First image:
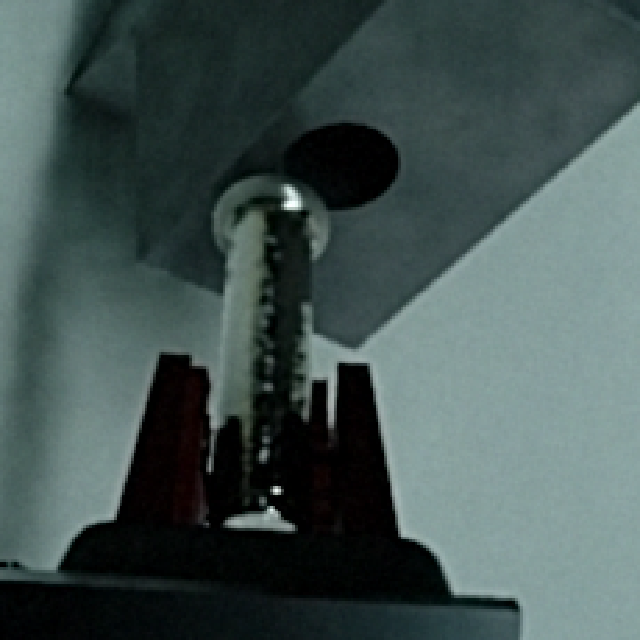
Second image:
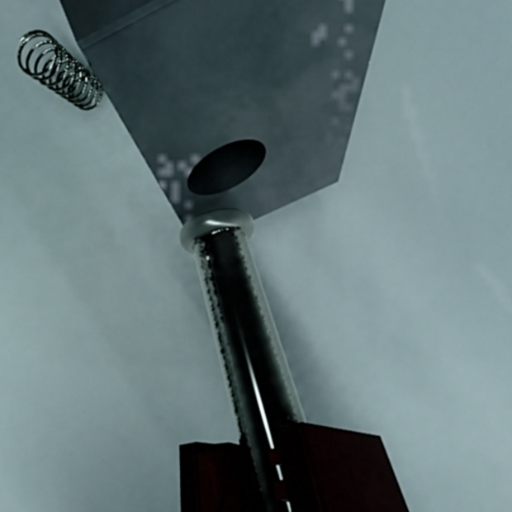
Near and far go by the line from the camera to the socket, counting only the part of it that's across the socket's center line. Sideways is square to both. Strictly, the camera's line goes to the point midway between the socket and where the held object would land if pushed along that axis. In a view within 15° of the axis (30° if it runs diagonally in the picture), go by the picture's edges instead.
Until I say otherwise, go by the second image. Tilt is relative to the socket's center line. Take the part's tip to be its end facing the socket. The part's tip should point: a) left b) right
a
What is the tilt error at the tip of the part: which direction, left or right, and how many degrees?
Right, 9.3°
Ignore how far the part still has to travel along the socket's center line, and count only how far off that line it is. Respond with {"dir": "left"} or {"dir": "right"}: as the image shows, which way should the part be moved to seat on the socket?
{"dir": "right"}
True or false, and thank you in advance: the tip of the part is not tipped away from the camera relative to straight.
False
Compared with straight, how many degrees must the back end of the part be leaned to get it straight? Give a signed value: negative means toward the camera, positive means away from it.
+4.1°
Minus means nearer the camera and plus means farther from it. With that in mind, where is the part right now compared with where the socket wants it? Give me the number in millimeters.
+7.3 mm
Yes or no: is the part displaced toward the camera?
No
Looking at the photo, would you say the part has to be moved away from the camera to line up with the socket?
No
